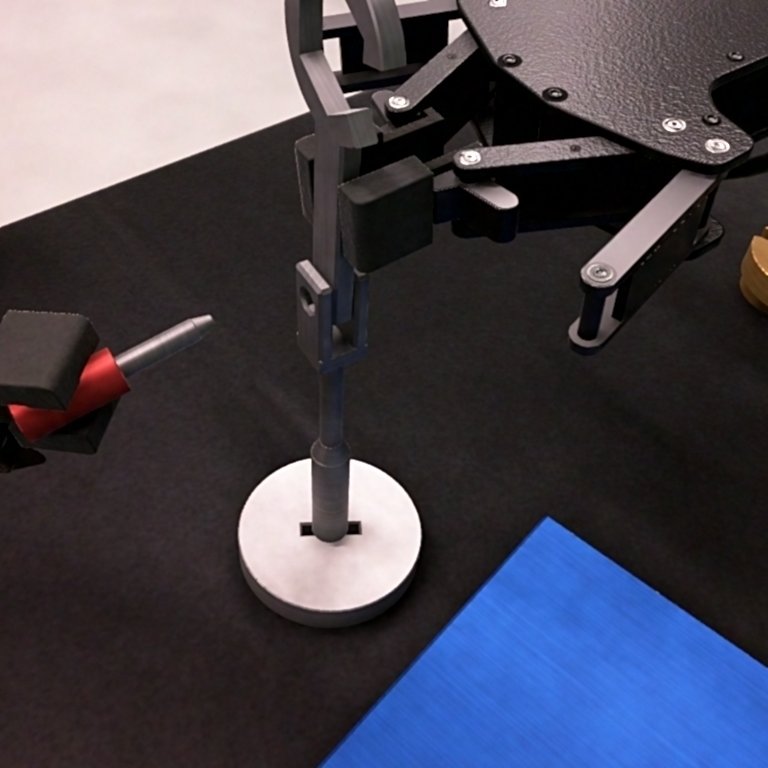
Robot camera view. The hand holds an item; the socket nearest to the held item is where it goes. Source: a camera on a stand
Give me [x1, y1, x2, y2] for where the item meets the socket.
[50, 150, 400, 500]
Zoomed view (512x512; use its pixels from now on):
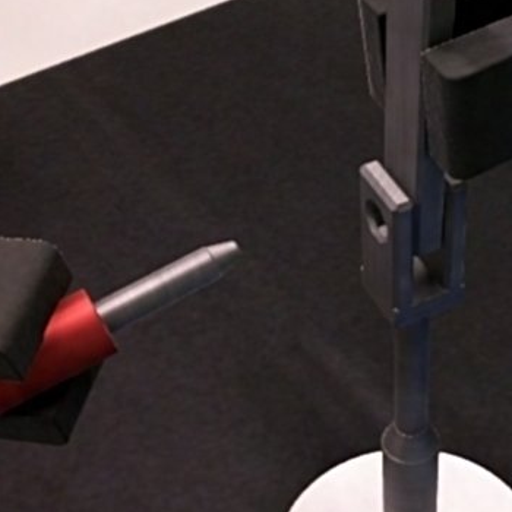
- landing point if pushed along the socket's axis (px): [375, 201]

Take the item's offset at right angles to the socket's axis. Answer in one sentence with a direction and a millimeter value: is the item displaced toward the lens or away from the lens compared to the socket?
It is displaced 2 mm toward the lens.
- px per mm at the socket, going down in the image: 6.6
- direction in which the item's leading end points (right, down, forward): [0.84, -0.48, 0.26]
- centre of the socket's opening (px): [376, 220]

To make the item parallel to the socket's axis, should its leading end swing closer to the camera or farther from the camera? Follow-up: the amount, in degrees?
farther, 6°

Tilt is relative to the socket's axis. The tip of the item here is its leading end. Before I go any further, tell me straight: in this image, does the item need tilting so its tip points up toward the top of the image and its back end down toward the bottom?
No

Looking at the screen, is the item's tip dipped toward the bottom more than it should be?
No
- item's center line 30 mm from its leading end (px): [46, 348]
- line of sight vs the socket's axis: 70°
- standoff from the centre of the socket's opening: 22 mm
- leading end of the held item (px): [238, 248]
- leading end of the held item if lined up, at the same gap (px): [241, 268]
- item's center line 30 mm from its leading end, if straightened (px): [33, 319]
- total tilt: 10°
